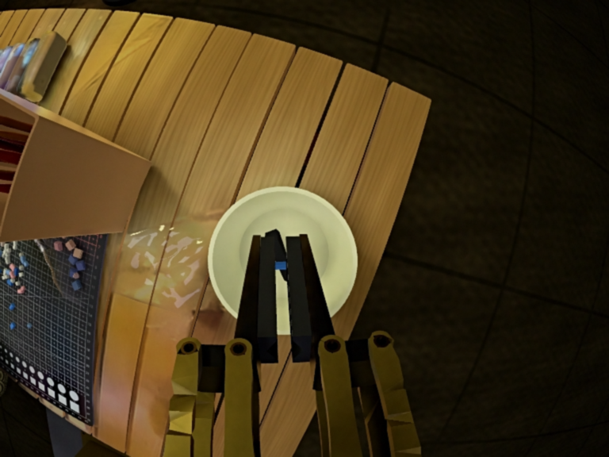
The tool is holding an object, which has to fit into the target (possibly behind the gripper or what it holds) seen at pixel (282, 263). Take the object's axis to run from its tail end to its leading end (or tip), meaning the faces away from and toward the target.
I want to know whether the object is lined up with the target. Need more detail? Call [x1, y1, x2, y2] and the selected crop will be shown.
[140, 160, 380, 400]
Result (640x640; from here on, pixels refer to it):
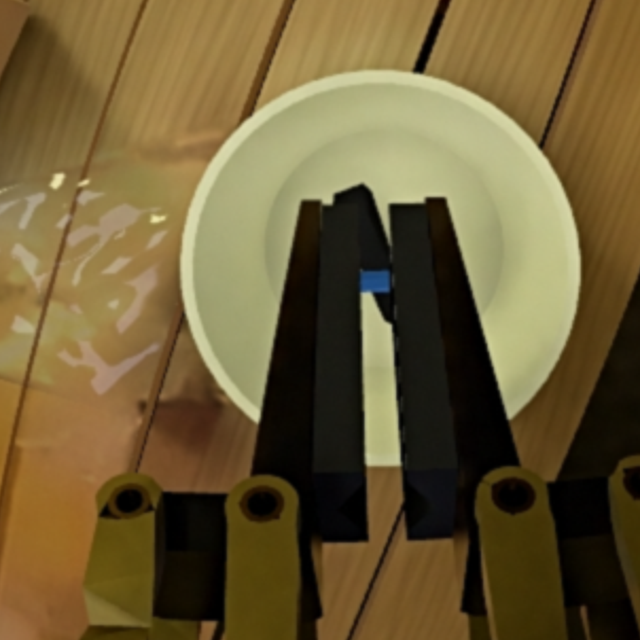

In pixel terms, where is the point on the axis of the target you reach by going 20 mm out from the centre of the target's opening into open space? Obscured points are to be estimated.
(376, 288)

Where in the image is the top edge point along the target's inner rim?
(378, 82)

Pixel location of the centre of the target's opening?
(379, 274)

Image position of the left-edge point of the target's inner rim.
(192, 273)

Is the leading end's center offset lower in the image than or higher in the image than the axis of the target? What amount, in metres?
Higher, 0.0004 m

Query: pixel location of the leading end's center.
(375, 280)

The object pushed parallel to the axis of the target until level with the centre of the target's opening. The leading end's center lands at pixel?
(376, 273)

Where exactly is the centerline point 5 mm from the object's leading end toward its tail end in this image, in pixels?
(375, 283)

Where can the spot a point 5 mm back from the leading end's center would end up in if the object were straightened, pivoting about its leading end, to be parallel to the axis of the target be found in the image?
(374, 283)
